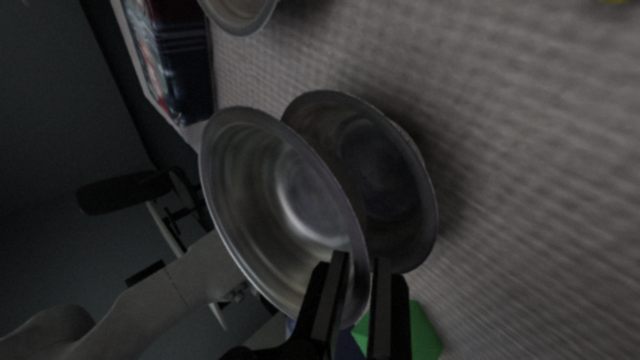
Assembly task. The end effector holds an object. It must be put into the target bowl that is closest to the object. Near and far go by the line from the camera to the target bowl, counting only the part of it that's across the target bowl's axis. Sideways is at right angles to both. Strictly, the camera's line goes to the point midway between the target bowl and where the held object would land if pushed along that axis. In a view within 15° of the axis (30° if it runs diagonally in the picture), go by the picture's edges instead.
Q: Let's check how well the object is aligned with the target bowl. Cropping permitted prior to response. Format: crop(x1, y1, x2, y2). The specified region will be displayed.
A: crop(180, 50, 490, 360)
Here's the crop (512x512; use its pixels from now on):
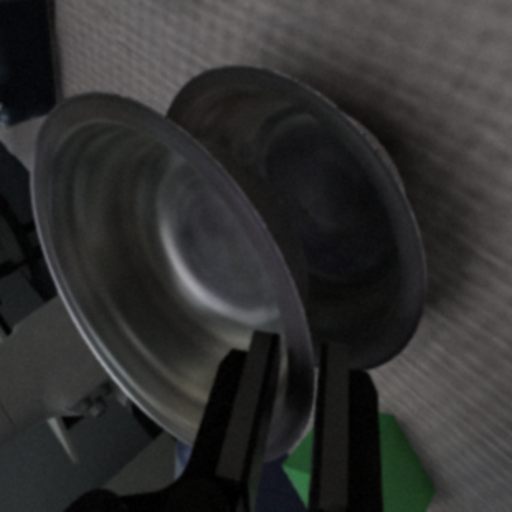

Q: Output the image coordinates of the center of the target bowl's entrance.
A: (261, 233)

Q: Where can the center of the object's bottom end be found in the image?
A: (224, 240)

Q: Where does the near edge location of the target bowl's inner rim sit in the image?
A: (364, 167)

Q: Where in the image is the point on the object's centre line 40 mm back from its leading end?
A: (150, 286)

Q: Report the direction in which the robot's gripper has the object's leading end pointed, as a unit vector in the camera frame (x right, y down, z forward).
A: [0.63, -0.36, 0.69]

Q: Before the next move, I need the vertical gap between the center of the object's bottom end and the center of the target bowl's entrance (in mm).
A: 11.2 mm

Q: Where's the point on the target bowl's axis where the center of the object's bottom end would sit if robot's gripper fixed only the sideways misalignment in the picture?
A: (243, 246)

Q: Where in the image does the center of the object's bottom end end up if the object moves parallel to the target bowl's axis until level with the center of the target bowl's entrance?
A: (243, 228)

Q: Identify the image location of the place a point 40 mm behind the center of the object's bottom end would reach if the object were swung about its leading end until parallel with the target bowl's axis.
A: (145, 292)

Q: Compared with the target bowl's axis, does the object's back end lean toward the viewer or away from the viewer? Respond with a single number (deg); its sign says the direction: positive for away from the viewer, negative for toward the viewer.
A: -9

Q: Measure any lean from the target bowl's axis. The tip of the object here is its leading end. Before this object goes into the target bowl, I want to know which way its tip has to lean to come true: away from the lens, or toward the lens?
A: Toward the lens

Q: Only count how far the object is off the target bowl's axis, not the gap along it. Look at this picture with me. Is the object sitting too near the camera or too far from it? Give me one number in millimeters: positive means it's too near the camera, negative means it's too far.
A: -9.3 mm

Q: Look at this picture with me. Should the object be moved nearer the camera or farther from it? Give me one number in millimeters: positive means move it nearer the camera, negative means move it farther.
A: +9.3 mm

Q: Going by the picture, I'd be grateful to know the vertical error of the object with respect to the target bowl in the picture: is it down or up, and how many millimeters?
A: Up, 6.0 mm

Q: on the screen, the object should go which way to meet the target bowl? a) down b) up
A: a

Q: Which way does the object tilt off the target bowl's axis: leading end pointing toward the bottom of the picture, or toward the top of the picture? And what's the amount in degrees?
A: Down, 1°

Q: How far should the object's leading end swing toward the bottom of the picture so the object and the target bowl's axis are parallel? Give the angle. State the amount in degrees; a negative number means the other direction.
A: -1

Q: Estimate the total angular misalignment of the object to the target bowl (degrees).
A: 9°
